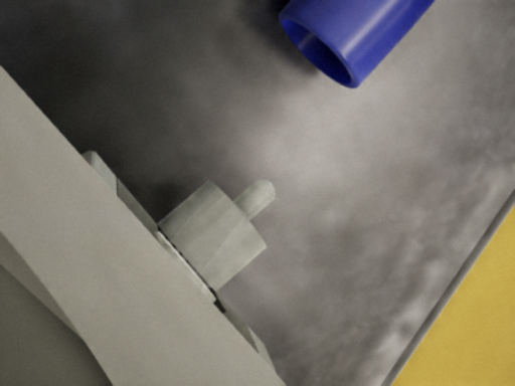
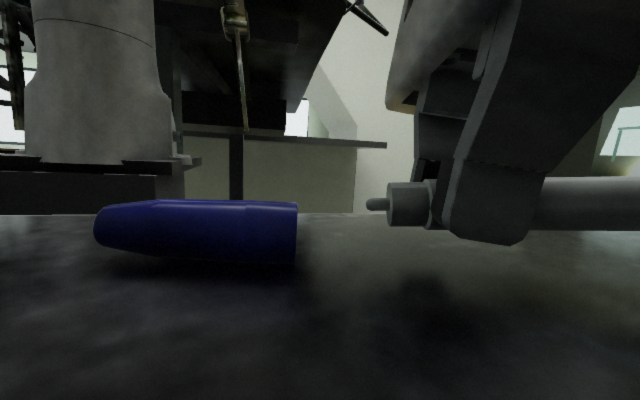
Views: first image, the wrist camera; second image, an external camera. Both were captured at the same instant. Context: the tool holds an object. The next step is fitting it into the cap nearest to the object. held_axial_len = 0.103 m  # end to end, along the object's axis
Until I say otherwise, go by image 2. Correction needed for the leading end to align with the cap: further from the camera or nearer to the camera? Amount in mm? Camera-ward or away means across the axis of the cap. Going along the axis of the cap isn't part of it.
nearer, 4 mm
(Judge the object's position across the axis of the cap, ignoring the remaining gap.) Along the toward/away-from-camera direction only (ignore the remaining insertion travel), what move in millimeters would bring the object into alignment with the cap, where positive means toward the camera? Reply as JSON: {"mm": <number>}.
{"mm": 4}
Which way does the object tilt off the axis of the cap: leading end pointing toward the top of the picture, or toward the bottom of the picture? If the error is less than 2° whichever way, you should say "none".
down
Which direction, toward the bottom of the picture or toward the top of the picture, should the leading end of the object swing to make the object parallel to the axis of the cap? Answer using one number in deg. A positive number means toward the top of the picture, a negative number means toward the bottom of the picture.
2
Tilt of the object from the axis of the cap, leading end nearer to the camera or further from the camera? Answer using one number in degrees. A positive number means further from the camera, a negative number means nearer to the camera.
11
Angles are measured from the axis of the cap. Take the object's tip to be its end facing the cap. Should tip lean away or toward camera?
toward
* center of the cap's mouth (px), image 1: [317, 52]
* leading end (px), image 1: [271, 184]
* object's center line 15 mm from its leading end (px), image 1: [199, 246]
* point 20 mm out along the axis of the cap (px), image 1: [237, 141]
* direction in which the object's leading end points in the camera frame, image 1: [0.75, -0.64, 0.15]
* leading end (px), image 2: [365, 204]
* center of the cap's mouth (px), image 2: [296, 232]
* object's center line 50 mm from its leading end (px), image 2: [534, 204]
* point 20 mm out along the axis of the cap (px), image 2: [363, 235]
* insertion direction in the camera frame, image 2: [-1.00, -0.05, -0.09]
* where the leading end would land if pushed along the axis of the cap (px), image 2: [298, 201]
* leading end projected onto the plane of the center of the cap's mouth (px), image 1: [362, 83]
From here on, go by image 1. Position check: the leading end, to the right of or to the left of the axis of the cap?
right
